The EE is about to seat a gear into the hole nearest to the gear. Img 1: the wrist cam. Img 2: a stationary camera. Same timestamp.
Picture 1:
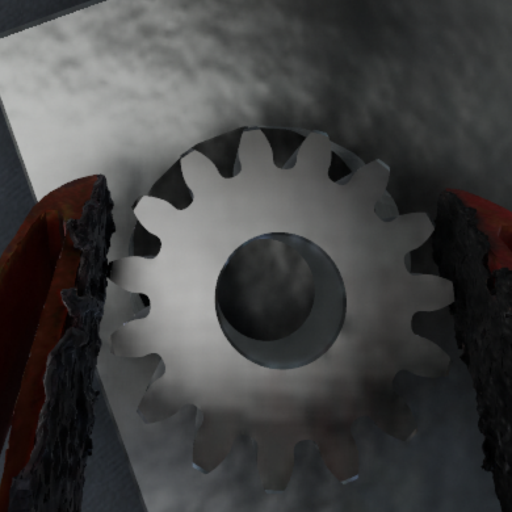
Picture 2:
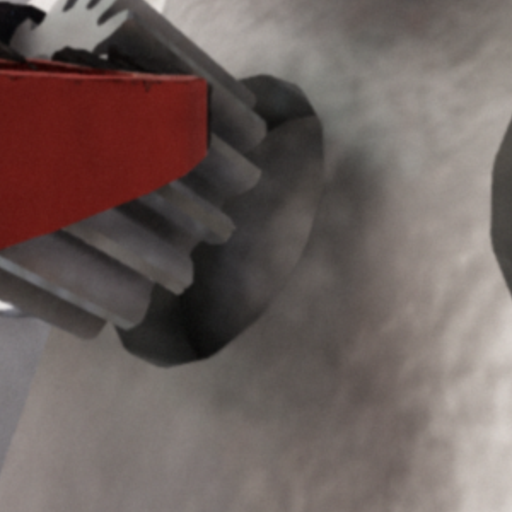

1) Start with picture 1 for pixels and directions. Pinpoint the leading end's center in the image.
(265, 288)
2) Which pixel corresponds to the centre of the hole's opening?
(269, 267)
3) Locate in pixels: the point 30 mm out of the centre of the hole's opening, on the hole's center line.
(303, 310)
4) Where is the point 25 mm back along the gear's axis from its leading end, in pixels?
(280, 299)
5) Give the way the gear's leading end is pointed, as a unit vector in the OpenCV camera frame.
[0.02, 0.23, 0.97]
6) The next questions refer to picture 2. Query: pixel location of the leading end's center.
(156, 202)
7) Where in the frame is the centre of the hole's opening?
(207, 210)
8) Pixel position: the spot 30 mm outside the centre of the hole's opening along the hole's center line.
(24, 129)
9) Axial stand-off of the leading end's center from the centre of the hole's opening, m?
0.0074 m
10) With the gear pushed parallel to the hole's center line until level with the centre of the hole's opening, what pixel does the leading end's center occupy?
(195, 218)
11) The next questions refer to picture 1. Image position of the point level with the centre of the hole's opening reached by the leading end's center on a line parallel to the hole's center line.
(259, 279)
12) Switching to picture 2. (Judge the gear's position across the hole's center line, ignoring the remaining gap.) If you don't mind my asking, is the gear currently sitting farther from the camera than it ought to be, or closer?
farther
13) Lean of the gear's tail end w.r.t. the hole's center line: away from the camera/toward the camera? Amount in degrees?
away, 3 degrees
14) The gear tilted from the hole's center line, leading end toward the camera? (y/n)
yes
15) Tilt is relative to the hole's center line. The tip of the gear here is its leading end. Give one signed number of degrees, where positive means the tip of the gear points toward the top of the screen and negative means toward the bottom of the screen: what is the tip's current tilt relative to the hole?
-9
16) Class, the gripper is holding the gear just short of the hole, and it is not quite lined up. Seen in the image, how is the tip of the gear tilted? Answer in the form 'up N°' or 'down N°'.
down 9°
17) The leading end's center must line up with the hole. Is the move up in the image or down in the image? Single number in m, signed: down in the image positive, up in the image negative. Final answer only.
-0.0019
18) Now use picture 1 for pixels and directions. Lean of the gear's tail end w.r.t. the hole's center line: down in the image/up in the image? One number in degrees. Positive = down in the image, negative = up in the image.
-9
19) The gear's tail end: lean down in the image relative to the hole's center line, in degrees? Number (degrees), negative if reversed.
-9
